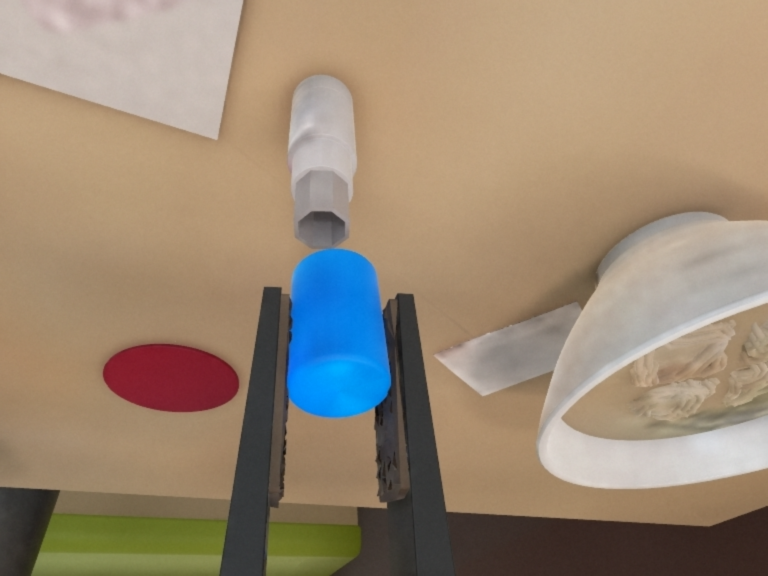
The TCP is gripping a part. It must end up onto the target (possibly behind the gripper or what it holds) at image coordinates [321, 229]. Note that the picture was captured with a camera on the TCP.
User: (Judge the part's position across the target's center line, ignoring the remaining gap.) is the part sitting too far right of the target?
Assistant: yes
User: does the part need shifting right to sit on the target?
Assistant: no
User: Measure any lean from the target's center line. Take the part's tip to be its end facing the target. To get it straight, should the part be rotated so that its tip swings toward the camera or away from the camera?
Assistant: Toward the camera
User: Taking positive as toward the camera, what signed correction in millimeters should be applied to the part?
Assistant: -4 mm
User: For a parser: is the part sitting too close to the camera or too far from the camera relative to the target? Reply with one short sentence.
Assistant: It is too close to the camera.
